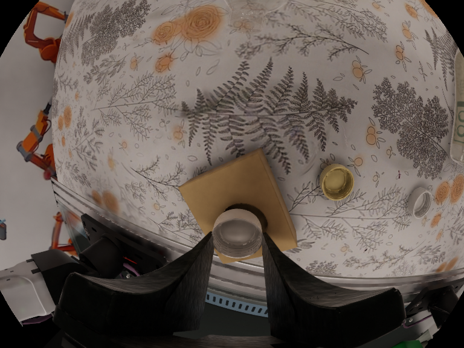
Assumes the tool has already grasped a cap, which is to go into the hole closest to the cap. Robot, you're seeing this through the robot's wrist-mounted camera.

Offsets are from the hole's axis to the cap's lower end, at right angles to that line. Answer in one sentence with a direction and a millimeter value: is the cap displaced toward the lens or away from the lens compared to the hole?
It is displaced 2.7 mm away from the lens.
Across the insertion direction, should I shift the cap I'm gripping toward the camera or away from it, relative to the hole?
I should shift it toward the camera.
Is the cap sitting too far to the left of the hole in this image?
Yes
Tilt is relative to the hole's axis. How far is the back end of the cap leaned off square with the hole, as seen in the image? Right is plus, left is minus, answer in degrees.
11°
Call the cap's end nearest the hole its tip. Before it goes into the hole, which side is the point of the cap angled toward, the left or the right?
It's angled toward the left.
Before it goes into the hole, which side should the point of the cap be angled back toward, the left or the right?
It should be angled back toward the right.
